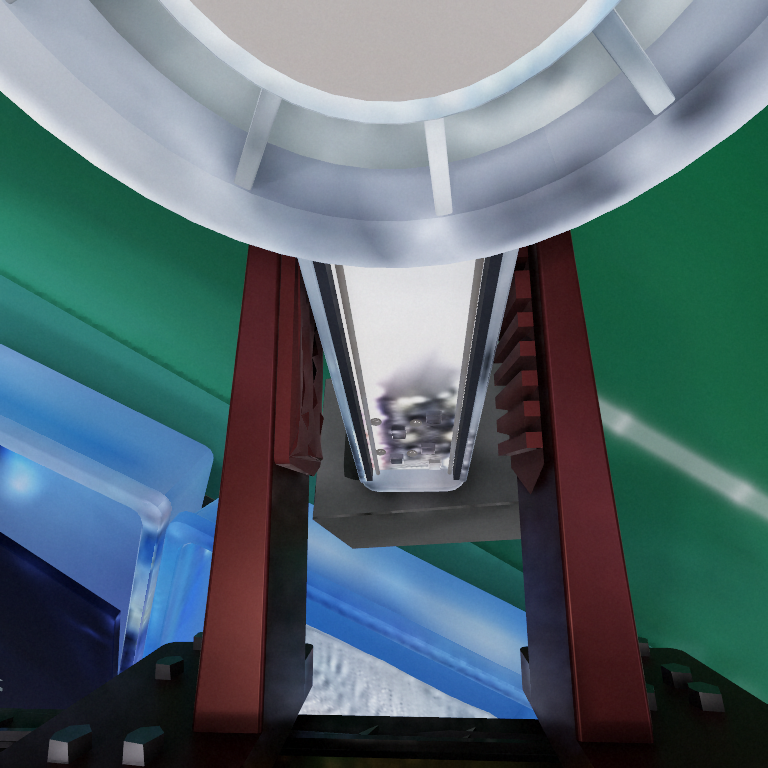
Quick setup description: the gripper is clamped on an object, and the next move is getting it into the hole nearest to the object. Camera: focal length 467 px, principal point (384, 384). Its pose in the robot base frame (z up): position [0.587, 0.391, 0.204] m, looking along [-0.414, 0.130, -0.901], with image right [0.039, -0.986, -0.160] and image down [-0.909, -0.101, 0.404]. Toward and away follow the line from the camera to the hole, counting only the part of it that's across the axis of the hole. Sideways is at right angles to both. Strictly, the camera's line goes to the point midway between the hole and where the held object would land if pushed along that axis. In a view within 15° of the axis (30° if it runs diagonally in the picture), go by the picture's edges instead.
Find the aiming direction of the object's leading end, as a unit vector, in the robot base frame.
[-0.84, -0.01, -0.54]

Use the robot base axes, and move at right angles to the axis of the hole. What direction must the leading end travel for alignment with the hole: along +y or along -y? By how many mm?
+y, 9.7 mm

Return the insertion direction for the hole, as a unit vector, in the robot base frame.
[-0.80, -0.22, -0.56]

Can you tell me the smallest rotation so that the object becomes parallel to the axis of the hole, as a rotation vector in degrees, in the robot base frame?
[-6, -2, 10]

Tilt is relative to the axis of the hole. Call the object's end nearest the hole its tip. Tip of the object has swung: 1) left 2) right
1

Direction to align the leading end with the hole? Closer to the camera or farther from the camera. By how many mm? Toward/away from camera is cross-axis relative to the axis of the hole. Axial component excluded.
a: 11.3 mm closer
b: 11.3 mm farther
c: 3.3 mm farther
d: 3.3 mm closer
b

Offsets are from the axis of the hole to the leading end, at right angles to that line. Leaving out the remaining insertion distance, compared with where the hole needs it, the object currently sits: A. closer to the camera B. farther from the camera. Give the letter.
A

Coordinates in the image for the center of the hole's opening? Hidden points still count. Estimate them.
(390, 429)

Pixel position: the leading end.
(412, 440)

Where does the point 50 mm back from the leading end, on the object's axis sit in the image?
(409, 332)

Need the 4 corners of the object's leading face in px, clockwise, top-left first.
(363, 394), (458, 392), (467, 492), (359, 493)

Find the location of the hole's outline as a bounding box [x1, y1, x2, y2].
[342, 379, 439, 482]

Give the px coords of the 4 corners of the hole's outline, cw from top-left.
(348, 392), (434, 379), (439, 472), (342, 482)

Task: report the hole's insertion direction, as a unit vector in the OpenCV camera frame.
[0.27, 0.52, 0.81]

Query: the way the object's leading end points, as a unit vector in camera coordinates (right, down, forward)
[0.06, 0.55, 0.83]

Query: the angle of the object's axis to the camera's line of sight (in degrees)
26°

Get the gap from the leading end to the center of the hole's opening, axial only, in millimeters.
7.2 mm

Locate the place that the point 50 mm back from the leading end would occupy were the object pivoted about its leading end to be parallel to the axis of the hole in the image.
(359, 339)

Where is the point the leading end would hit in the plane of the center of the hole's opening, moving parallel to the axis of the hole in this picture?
(417, 450)
